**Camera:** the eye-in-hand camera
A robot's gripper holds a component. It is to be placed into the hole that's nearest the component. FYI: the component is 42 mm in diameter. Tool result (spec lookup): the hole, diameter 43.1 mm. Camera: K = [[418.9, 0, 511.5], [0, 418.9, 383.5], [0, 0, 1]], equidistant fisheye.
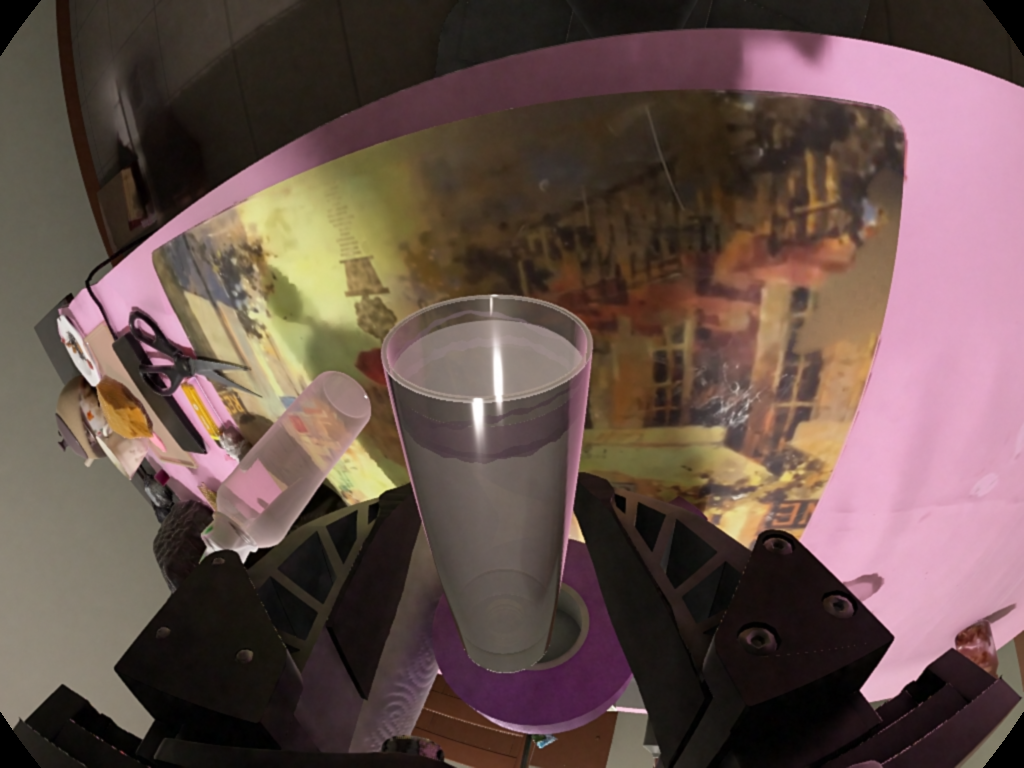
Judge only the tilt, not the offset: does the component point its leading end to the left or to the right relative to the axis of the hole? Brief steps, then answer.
Leading end at (505, 631)
50 mm back along its center line: (502, 583)
If it were straight, that would be at (483, 583)
The difference has a component of 18.0 px to the right
At about 2.74 px/mm, that's 18.0 / 2.74 = 6.6 mm
Its tail end leans asin(6.6 / 50) = 8° that way, so its leading end points to the left
=> left
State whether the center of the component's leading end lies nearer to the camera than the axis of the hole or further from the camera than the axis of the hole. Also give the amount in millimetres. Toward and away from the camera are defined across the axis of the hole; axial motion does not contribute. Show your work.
Leading end at (505, 631), hole at (536, 622)
Gap along the axis ≈ 6.3 mm
Pushed straight in, it lands at (507, 635)
Its miss has a component of 3.2 px nearer to the camera
Scale that way ≈ 1.86 px/mm
Offset = 3.2 / 1.86 = 1.7 mm
=> nearer, 1.7 mm
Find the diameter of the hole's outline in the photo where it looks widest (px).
91 px
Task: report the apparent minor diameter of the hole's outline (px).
79 px
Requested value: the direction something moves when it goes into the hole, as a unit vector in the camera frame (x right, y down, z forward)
[0.15, 0.81, 0.57]
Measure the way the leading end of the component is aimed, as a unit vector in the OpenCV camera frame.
[0.01, 0.82, 0.58]
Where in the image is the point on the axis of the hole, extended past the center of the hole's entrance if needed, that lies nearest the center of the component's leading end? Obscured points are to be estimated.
(535, 617)
